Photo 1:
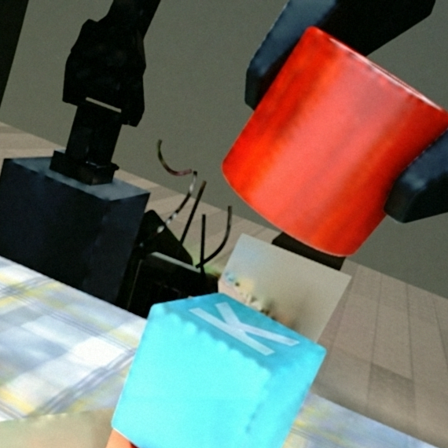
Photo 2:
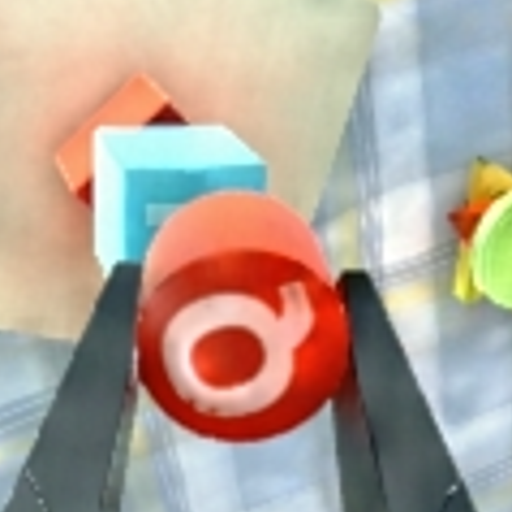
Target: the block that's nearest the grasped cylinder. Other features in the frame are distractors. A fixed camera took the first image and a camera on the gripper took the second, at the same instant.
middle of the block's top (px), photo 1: [242, 327]
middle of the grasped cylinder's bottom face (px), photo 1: [287, 207]
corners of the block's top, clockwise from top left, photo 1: [149, 303], [221, 290], [330, 349], [270, 375]
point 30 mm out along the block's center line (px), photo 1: [298, 191]
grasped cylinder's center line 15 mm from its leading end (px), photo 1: [336, 140]
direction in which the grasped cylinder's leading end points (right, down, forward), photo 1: [-0.47, 0.74, 0.48]
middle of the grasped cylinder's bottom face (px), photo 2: [235, 277]
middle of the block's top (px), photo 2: [194, 238]
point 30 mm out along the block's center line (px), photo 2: [241, 301]
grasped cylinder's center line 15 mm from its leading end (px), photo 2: [238, 313]
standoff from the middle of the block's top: 26.9 mm
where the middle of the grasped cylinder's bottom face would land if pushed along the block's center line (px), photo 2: [193, 223]
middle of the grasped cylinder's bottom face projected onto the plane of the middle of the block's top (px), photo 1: [237, 329]

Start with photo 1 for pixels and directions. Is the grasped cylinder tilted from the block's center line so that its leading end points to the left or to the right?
left

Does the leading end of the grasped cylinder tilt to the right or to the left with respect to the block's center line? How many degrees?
left, 14°

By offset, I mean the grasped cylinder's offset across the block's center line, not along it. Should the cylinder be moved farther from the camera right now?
Yes

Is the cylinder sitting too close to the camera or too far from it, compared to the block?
Too close

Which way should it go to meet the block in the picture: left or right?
Right

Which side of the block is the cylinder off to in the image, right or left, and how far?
Left, 0.8 mm

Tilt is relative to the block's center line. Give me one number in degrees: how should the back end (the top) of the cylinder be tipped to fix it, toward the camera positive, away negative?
-7°
